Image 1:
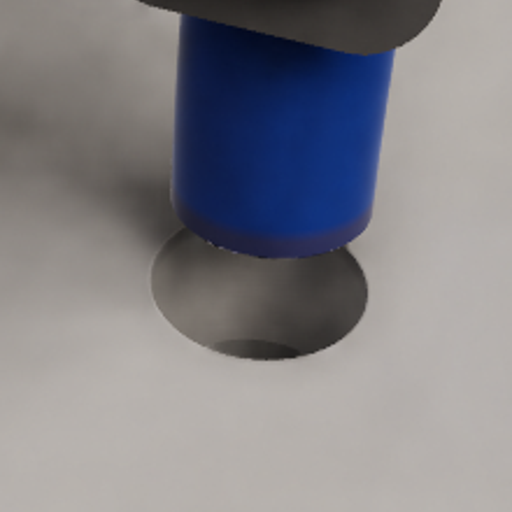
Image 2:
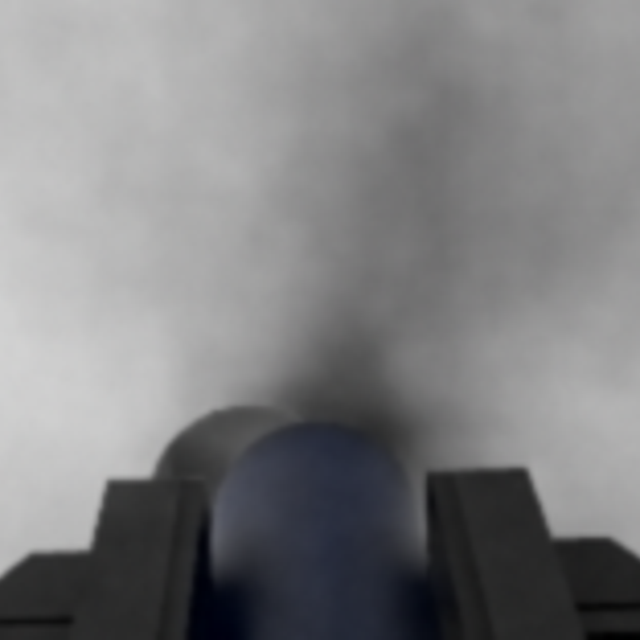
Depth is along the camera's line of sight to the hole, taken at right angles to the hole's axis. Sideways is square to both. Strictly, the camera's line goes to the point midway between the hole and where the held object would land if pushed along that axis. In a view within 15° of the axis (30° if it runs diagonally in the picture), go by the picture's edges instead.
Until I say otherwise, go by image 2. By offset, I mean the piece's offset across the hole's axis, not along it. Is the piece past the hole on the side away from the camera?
No
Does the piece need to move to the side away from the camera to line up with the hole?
Yes
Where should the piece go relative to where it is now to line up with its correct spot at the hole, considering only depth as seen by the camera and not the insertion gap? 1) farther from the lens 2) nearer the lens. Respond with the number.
1
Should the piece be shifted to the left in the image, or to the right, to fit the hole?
It should be shifted to the left.
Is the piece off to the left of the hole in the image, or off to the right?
It's off to the right.
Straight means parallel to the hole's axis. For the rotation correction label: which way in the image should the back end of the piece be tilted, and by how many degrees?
Left, 3.9°
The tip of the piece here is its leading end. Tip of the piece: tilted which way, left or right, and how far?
3.9° to the left
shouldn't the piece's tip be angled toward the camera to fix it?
yes
